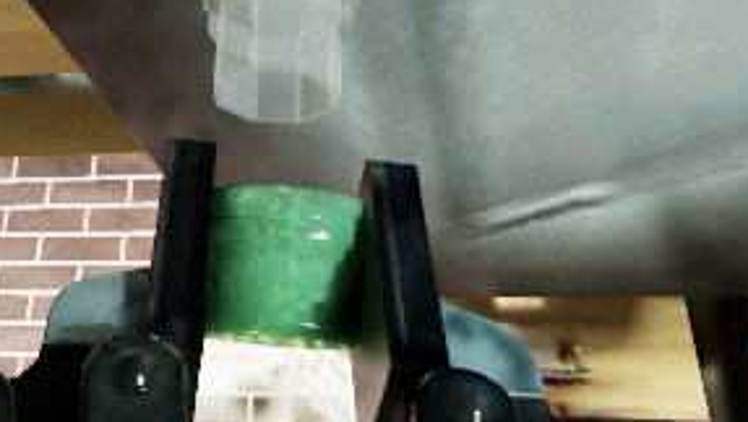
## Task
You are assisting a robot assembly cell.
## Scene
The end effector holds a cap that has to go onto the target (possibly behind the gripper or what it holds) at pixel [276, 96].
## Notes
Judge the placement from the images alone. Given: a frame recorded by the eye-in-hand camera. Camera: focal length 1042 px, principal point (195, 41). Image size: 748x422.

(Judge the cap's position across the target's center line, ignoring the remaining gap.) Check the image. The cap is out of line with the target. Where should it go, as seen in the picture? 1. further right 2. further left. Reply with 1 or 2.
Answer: 2
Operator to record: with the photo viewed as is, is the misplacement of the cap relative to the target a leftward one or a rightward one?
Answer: Rightward
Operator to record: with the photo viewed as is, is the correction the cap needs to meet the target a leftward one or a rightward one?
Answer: Leftward
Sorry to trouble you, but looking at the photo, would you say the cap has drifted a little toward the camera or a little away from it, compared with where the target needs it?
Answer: toward
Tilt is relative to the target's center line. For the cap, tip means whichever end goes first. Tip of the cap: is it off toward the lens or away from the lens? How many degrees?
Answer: Toward the lens, 10°
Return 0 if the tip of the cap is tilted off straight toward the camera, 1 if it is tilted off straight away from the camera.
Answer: 0
